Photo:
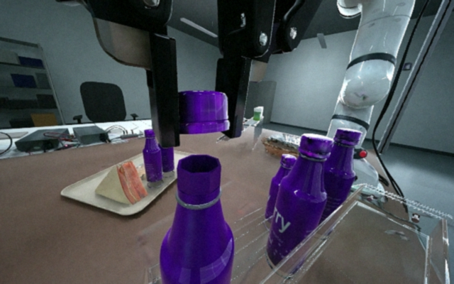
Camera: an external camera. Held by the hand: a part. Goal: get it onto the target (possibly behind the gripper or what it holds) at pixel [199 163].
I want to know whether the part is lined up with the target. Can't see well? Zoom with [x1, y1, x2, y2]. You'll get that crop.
[140, 70, 270, 200]
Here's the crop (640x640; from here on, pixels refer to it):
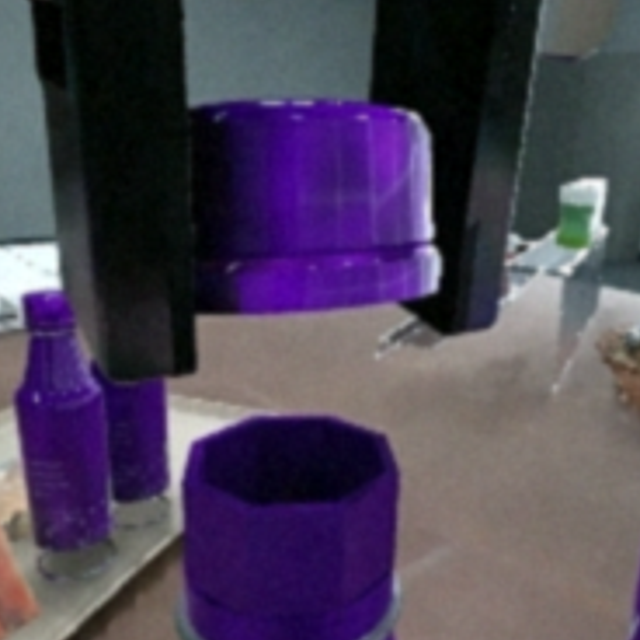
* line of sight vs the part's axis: 83.7 degrees
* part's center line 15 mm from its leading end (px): (289, 144)
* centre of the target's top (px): (294, 457)

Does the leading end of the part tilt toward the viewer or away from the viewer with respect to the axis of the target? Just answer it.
toward

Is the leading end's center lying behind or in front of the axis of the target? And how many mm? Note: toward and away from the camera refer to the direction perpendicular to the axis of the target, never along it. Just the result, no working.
behind, 2.1 mm

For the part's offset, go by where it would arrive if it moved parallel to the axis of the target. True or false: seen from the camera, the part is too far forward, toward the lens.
False
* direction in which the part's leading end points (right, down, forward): [0.04, 0.98, 0.21]
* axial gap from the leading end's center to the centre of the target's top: 18.1 mm
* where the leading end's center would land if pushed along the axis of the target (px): (300, 448)

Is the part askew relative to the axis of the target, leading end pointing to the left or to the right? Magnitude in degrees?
right, 5.1 degrees

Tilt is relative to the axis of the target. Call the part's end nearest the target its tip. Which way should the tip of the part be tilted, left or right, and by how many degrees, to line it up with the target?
Left, 5.1 degrees
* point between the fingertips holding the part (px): (294, 315)
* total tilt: 9.0 degrees
